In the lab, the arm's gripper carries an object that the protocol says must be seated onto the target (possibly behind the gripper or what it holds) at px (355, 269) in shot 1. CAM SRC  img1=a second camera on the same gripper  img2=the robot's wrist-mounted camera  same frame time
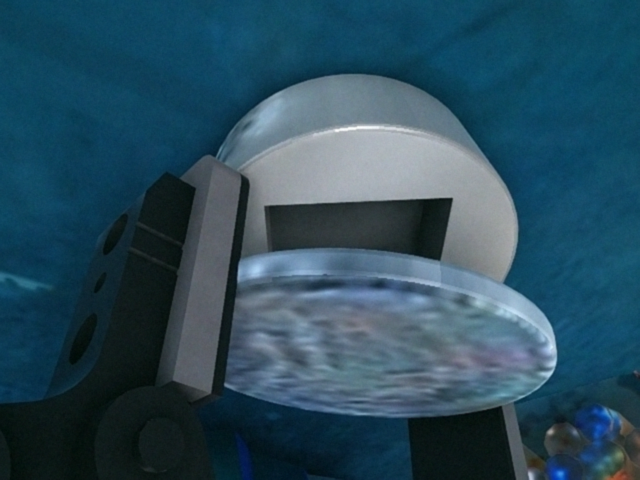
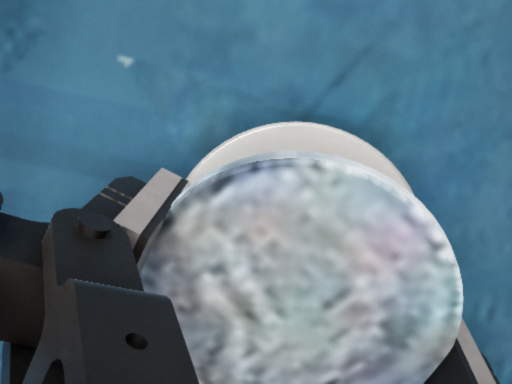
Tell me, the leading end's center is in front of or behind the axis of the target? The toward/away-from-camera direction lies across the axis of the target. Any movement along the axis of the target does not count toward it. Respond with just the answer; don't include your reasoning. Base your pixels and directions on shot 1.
behind

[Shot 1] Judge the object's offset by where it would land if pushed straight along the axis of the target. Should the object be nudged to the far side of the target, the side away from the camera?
No

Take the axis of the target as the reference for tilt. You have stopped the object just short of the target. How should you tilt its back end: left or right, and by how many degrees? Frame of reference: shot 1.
Right, 11.6°

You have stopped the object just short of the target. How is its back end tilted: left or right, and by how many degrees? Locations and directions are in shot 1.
Left, 11.6°

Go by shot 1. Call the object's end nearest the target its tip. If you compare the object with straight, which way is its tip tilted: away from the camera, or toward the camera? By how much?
Toward the camera, 14.8 degrees

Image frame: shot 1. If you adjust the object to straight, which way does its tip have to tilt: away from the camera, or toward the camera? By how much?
Away from the camera, 14.8 degrees
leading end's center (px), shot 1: [356, 341]
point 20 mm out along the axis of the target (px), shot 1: [370, 357]
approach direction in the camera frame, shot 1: [-0.07, -0.67, 0.74]
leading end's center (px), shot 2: [297, 295]
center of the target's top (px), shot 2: [294, 254]
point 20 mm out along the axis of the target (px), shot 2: [294, 277]
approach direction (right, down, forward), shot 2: [0.06, -0.11, 0.99]
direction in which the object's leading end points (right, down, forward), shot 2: [0.13, -0.41, 0.90]
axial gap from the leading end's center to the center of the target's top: 12.2 mm
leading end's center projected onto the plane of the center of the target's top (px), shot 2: [296, 279]
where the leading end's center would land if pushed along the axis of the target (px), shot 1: [348, 290]
